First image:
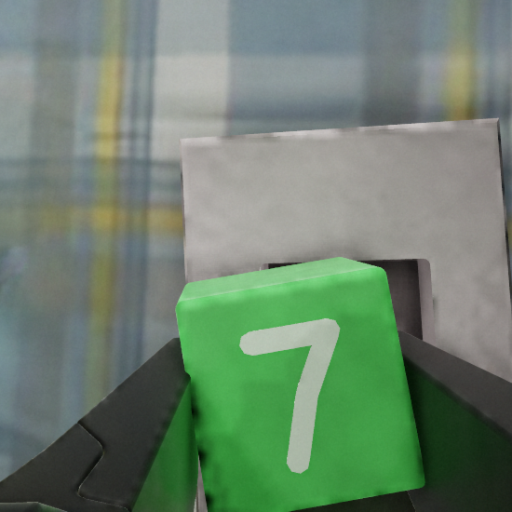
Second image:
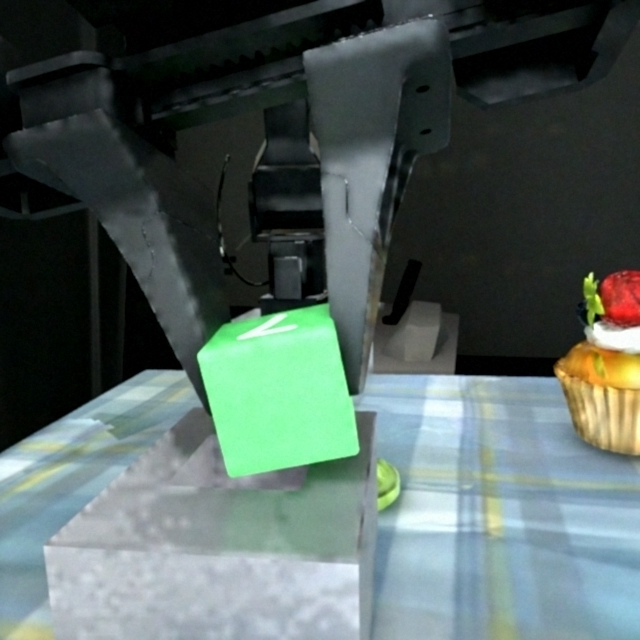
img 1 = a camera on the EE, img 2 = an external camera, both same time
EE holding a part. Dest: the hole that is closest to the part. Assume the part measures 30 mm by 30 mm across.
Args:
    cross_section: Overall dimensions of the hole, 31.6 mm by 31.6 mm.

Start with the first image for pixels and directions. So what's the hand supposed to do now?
Swing the part's rear end 10° left and 3° down in the image, pivoting on its leading end. Roll it 7° clockwise, as seen from its rear end. Move the part 12.6 mm right. Then push it straight in.
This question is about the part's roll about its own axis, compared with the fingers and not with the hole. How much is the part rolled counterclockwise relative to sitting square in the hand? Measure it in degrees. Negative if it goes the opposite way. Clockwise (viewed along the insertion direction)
8
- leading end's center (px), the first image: [278, 351]
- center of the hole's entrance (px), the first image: [347, 346]
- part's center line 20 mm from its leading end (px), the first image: [291, 377]
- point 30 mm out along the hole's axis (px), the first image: [354, 397]
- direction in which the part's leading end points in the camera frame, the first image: [0.00, 0.10, 0.99]
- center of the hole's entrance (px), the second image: [249, 459]
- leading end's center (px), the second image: [297, 440]
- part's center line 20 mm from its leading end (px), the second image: [279, 364]
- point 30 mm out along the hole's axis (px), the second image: [244, 344]
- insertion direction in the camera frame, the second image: [0.02, 0.98, 0.18]
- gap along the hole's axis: 5.7 mm
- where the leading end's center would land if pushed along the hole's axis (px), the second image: [298, 461]
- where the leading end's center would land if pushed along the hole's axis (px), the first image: [280, 344]
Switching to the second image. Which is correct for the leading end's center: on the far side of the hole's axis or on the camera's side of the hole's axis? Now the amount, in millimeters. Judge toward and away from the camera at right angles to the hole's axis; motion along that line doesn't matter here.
camera's side, 3.4 mm
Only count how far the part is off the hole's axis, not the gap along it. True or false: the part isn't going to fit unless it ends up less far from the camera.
False
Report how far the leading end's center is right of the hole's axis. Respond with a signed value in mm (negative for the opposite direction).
12.1
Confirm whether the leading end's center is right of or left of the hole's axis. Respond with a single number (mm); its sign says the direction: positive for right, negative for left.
12.1
